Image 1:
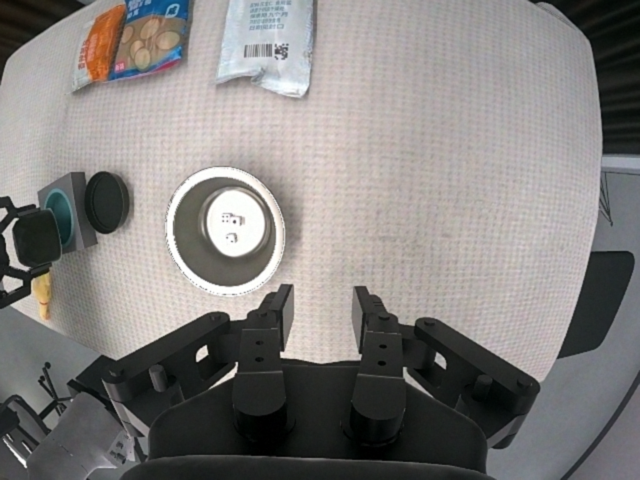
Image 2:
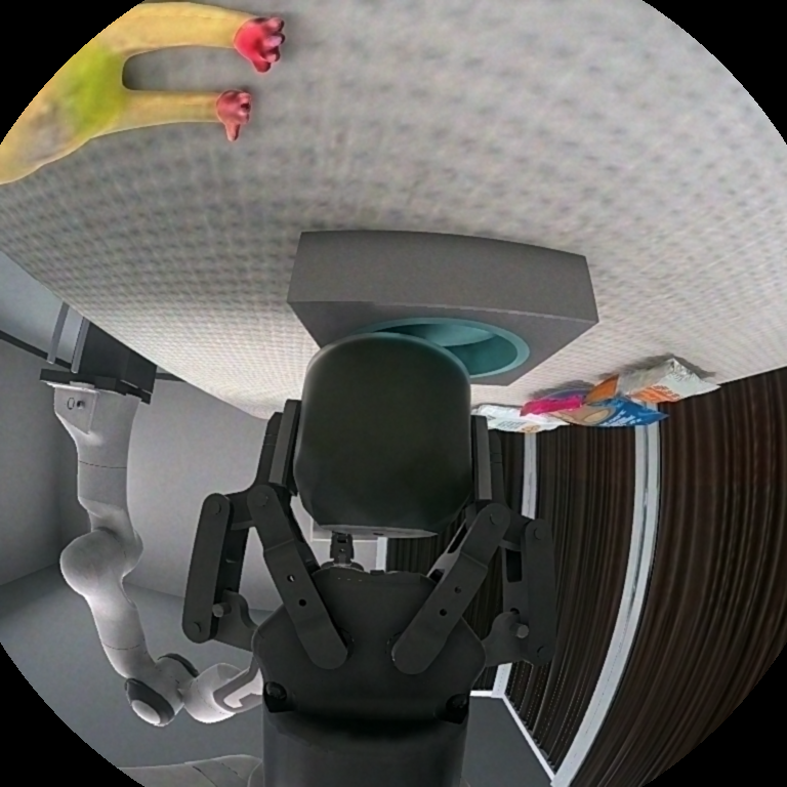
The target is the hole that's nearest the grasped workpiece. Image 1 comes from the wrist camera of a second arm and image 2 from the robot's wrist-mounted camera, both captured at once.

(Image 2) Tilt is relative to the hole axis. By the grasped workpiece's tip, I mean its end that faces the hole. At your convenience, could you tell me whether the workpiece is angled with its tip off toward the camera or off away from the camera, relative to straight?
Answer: Away
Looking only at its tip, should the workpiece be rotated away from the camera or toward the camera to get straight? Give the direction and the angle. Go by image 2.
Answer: Toward the camera, 19°
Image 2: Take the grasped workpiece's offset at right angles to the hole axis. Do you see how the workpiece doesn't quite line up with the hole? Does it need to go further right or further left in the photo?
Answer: It needs to go further right.
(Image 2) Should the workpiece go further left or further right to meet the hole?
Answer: right
